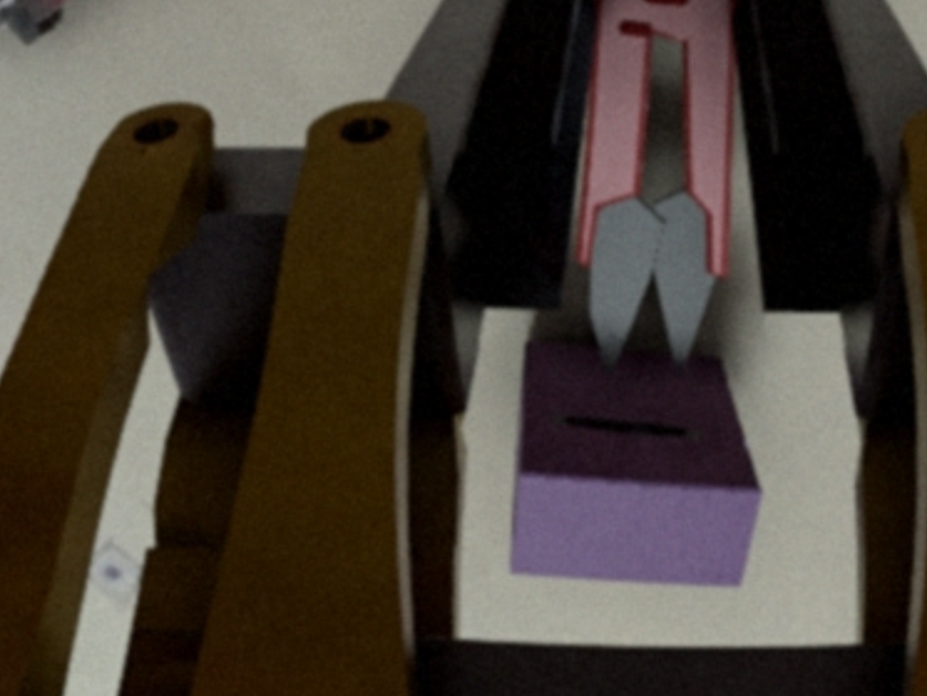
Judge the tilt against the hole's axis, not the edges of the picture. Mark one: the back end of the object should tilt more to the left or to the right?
right
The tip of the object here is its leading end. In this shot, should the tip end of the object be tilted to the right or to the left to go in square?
It should be tilted to the left.
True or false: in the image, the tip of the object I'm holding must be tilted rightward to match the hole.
False
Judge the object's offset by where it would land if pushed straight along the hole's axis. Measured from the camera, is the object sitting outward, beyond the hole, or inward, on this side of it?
Outward
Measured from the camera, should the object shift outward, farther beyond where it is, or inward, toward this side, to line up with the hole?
Inward
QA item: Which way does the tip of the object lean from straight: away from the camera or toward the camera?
The tip leans 8.8° away from the camera.
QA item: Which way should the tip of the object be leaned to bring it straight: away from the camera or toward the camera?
The tip should be leaned 8.8° toward the camera.
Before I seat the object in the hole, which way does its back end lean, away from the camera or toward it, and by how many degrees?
Toward the camera, by 8.8 degrees.
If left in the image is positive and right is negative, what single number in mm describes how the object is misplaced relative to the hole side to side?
-2 mm
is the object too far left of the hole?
no
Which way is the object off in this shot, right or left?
It's off to the right.
